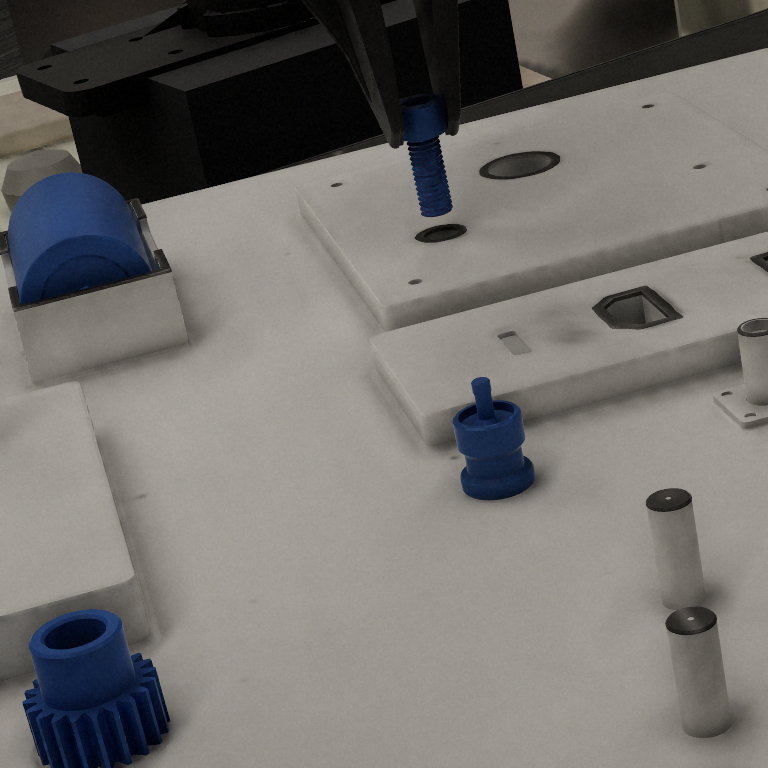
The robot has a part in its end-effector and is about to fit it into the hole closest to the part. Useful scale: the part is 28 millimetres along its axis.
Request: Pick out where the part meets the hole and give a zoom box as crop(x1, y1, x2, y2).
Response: crop(350, 80, 530, 260)
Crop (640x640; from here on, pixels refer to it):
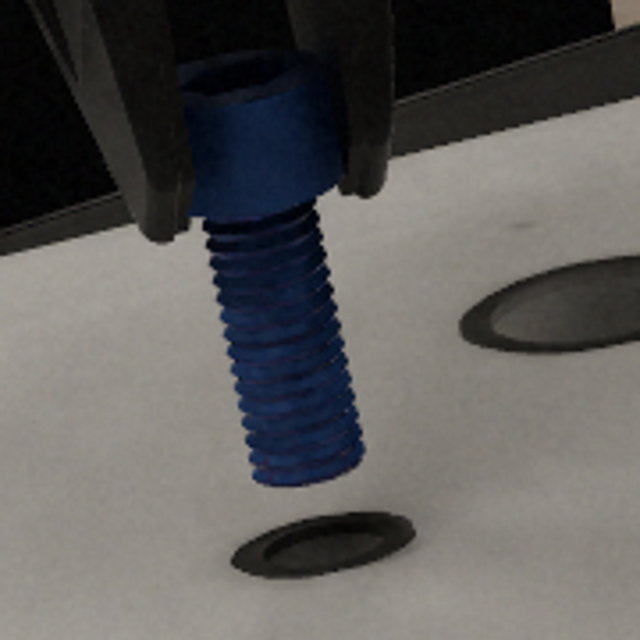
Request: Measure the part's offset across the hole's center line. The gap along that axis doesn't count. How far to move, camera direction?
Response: 1.7 mm away from the camera.
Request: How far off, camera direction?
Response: 1.7 mm too close to the camera.
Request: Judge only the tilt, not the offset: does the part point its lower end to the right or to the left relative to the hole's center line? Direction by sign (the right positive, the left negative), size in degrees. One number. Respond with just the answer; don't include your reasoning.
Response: -1.0
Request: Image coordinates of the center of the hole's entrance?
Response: [324, 544]
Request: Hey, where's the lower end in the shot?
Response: [309, 468]
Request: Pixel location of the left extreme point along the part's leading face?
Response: [251, 478]
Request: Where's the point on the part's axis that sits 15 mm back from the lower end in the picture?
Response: [275, 264]
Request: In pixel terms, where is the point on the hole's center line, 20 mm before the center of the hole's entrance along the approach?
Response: [273, 273]
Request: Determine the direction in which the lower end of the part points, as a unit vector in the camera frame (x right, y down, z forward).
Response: [0.17, 0.90, 0.40]
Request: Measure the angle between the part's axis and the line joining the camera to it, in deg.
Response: 70.9
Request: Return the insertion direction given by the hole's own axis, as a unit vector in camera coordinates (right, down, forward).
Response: [0.19, 0.91, 0.38]
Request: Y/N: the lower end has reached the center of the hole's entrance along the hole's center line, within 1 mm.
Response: No
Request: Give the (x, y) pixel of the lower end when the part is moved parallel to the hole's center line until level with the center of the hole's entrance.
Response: [325, 552]
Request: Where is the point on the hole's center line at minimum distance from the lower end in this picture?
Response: [308, 460]
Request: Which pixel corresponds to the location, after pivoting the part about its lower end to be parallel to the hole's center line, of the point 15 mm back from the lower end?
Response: [271, 263]
